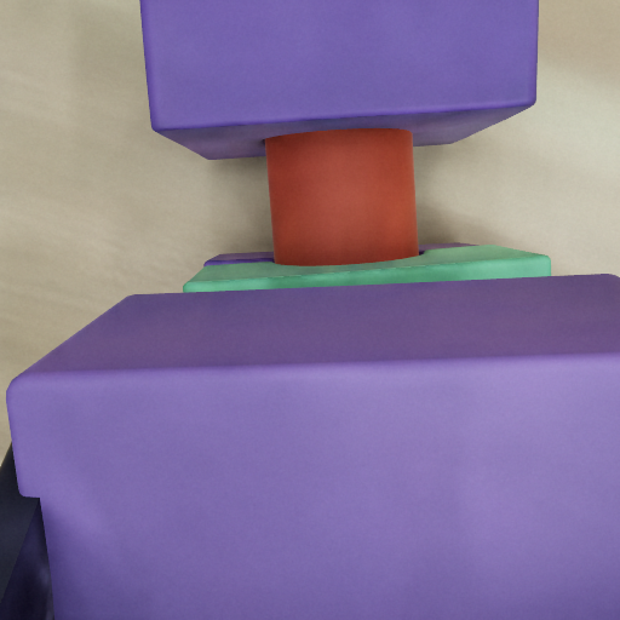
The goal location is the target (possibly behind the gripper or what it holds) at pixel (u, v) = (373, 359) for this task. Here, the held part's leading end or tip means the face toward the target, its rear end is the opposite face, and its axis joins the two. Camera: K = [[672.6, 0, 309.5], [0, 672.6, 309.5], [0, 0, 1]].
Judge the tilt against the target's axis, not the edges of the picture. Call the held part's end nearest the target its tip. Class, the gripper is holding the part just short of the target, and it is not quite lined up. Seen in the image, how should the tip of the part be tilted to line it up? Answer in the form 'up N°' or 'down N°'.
down 6°

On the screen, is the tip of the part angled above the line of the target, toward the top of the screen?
Yes

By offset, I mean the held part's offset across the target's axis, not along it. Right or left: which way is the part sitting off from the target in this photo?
left

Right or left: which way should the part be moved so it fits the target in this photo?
right

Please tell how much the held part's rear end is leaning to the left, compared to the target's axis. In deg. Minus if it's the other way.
5

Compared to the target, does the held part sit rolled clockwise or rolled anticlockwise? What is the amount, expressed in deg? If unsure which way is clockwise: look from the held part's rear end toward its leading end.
1 degree clockwise

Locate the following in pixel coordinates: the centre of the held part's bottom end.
(366, 399)

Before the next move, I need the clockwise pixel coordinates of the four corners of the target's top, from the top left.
(181, 283), (553, 255), (557, 432), (198, 460)

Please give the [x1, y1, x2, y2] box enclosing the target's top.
[181, 255, 557, 460]

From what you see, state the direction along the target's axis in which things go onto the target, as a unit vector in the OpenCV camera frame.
[-0.03, -0.14, 0.99]

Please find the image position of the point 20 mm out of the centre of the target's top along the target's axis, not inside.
(387, 384)

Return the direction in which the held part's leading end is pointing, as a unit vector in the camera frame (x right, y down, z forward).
[0.05, -0.25, 0.97]

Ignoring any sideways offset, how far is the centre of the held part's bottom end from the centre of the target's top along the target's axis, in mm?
Unclear when looking along the axis: about 16 to 31 mm. A side view would help.

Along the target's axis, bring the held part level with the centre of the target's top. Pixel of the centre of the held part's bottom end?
(350, 360)

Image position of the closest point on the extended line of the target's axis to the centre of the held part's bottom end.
(396, 398)

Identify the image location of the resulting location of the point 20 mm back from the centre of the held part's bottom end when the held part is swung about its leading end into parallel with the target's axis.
(383, 441)
